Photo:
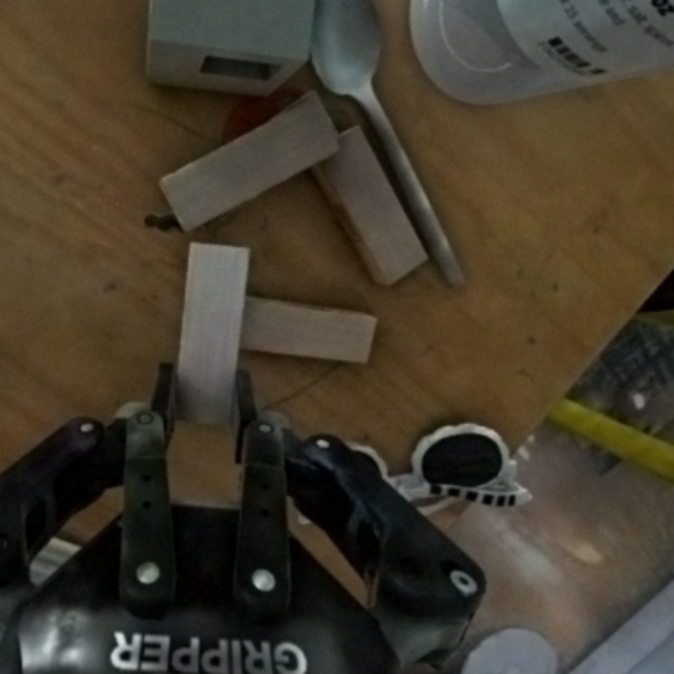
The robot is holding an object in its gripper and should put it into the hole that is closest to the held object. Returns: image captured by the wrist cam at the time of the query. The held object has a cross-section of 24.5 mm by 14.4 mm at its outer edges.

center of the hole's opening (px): [239, 69]
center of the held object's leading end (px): [219, 245]
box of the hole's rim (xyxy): [198, 55, 283, 80]
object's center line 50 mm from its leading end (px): [207, 361]
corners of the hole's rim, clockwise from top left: [206, 55], [283, 65], [268, 80], [198, 72]
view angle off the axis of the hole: 72 degrees
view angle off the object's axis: 89 degrees
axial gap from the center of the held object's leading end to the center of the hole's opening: 69.7 mm
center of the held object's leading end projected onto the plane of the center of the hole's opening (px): [234, 66]
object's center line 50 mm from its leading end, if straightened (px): [210, 359]

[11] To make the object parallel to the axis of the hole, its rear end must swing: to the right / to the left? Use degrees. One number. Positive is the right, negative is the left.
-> 1

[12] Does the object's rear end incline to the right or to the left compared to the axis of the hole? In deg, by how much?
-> left, 1 degree

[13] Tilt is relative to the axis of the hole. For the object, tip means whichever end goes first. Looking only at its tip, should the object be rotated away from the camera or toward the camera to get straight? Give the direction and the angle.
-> Toward the camera, 4°

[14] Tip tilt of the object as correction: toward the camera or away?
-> As correction, the tip should be tilted 4° toward the camera.

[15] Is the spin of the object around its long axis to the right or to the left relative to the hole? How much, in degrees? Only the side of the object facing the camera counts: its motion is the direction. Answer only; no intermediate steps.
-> left, 9 degrees

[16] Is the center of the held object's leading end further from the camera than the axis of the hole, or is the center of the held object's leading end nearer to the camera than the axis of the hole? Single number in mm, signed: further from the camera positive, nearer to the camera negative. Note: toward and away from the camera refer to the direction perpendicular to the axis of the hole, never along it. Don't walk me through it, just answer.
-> -2.8
